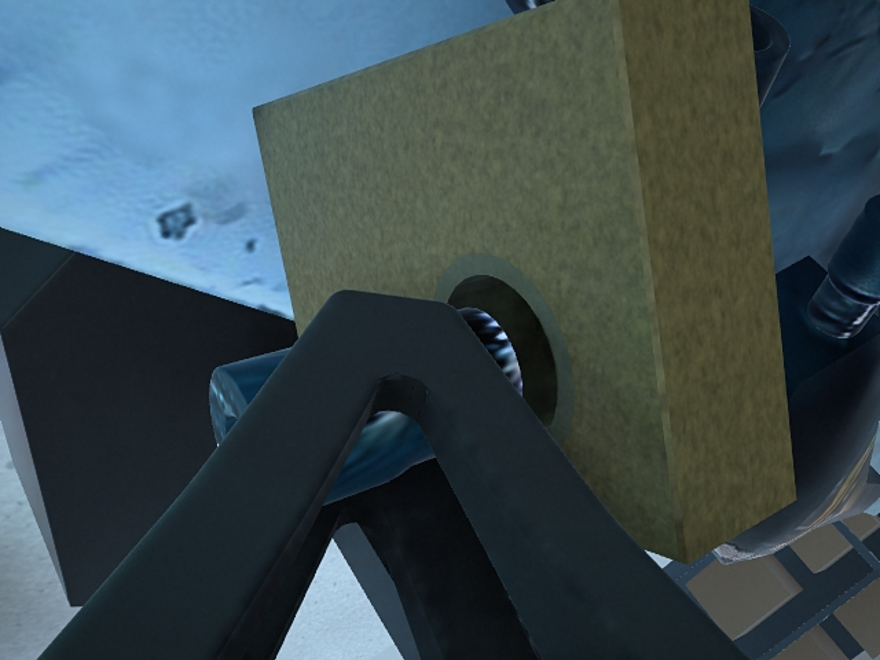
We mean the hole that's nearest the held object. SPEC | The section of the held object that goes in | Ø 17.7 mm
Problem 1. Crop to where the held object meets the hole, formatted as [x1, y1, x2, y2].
[380, 200, 700, 520]
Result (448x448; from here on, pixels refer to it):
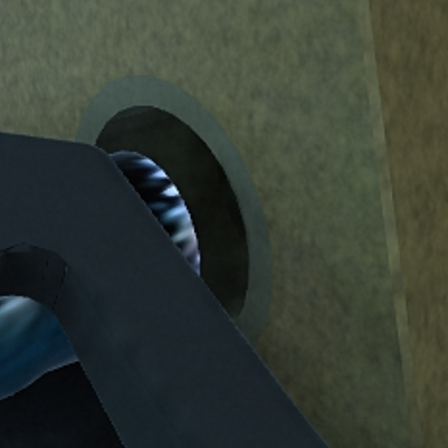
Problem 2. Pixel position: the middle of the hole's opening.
(162, 227)
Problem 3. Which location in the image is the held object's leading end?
(146, 238)
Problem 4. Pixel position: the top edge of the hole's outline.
(121, 109)
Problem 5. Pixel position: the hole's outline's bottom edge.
(204, 346)
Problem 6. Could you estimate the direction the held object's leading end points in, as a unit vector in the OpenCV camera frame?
[0.84, -0.23, 0.49]
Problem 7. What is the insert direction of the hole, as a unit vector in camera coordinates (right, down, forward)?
[0.80, -0.25, 0.54]
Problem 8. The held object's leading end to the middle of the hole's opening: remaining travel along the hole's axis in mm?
2.0 mm
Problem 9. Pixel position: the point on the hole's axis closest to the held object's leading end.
(146, 233)
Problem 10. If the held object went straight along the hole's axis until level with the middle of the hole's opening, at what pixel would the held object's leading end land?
(163, 232)
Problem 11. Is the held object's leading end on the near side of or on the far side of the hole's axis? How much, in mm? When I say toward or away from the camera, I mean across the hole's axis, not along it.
Far side, 0.2 mm
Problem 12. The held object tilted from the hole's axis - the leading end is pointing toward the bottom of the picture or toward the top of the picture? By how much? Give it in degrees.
Down, 1°
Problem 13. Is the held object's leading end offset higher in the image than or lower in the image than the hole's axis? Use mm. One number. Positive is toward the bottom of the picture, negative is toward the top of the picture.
+0.4
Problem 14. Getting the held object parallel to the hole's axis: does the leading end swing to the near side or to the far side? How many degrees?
Far side, 3°
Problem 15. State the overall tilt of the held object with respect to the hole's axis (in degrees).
3°
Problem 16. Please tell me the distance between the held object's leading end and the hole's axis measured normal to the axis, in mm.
0.5 mm
